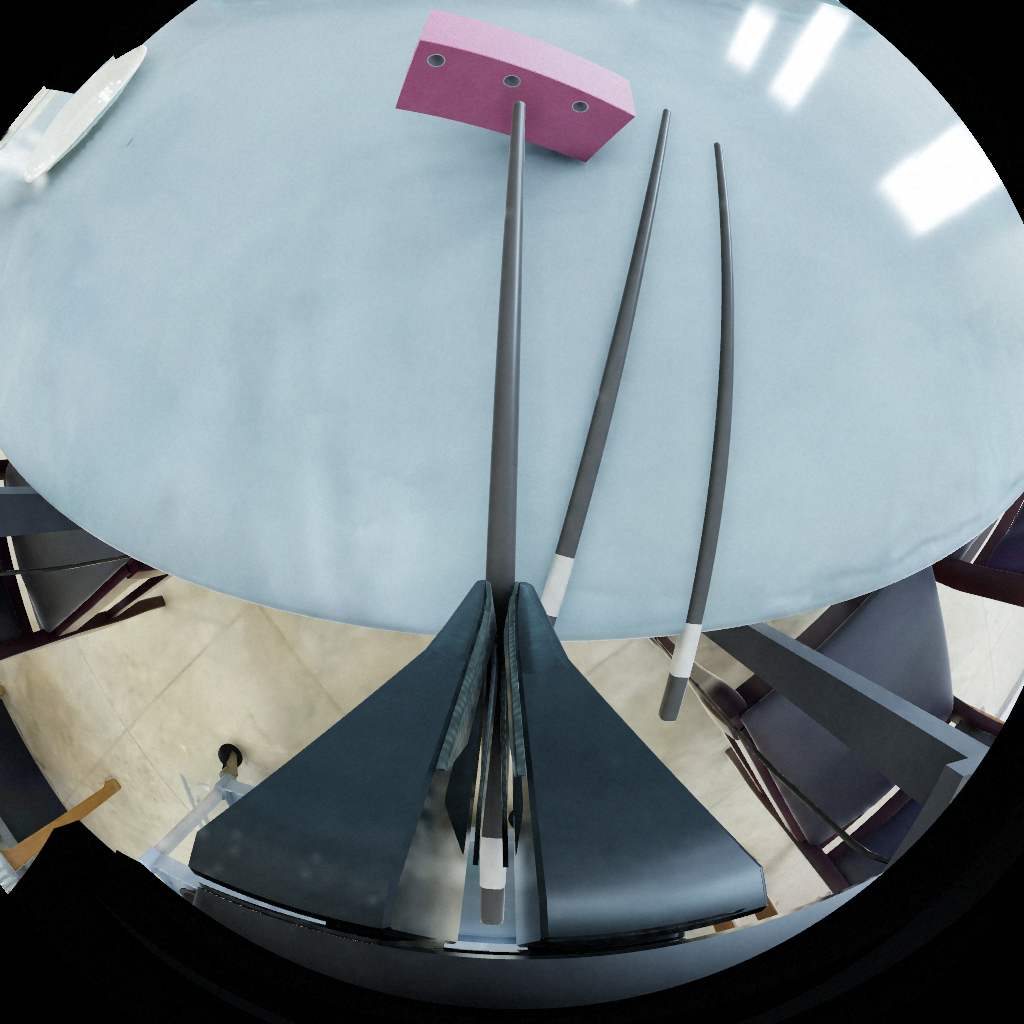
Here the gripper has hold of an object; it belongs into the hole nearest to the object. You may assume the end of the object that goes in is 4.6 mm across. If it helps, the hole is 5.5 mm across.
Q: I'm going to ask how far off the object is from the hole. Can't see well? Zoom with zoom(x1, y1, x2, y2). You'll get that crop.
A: zoom(440, 50, 560, 170)
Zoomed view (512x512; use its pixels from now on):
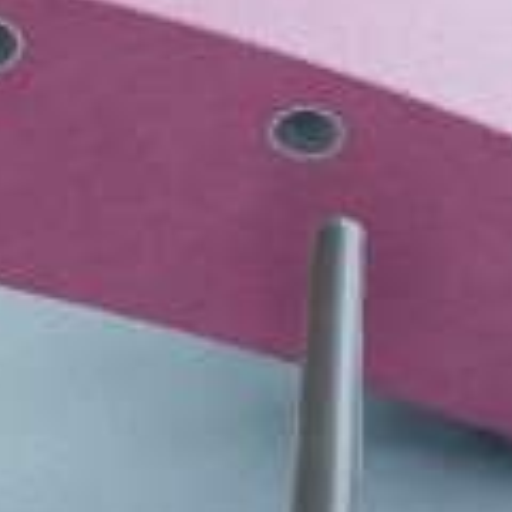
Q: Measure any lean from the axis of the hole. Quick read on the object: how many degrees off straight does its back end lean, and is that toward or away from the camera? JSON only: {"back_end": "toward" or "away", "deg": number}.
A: {"back_end": "toward", "deg": 4.2}
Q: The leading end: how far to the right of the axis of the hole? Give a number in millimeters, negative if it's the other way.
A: 3.0
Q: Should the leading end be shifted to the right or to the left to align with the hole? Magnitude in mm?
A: 3.0 mm left
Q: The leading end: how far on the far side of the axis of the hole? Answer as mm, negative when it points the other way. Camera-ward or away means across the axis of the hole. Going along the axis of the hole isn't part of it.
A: 2.6
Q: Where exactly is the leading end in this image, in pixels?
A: (337, 229)
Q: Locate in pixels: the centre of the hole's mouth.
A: (306, 133)
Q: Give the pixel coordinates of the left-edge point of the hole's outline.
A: (273, 132)
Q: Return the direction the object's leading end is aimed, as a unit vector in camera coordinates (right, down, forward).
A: [0.03, -1.00, 0.03]
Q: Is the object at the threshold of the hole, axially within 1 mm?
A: no
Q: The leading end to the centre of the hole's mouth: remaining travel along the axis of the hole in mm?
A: 11.9 mm
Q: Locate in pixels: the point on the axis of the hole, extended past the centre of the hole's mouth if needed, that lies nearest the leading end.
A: (302, 206)
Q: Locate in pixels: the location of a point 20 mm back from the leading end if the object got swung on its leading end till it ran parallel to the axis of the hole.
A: (331, 372)
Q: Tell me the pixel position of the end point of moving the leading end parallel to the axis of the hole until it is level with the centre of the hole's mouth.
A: (341, 156)
